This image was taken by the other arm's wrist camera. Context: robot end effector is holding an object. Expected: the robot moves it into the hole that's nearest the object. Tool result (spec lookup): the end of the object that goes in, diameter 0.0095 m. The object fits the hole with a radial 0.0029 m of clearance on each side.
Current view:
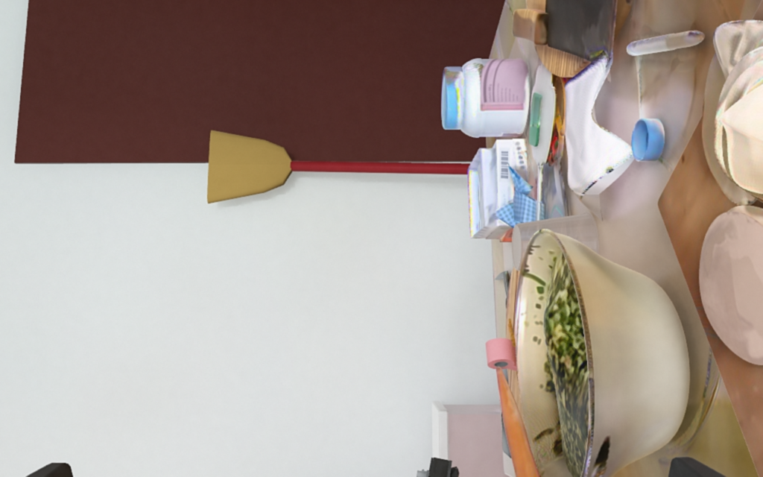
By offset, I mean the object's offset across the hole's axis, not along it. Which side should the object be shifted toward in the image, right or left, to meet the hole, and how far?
Right, 3.9 mm
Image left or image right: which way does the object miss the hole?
Image left
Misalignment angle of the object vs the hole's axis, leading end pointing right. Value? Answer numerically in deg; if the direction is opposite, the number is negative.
-8.5
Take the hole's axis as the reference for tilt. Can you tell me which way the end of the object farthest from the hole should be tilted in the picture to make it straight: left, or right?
Left
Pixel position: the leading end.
[498, 366]
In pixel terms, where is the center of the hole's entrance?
[501, 364]
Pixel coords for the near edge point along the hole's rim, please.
[500, 362]
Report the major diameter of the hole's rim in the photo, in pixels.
12
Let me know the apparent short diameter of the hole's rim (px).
5
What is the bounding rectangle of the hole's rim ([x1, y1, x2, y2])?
[494, 362, 507, 366]
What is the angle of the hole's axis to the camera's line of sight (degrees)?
68.3
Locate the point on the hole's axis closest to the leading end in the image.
[501, 366]
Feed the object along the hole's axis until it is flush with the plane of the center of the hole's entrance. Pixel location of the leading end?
[497, 364]
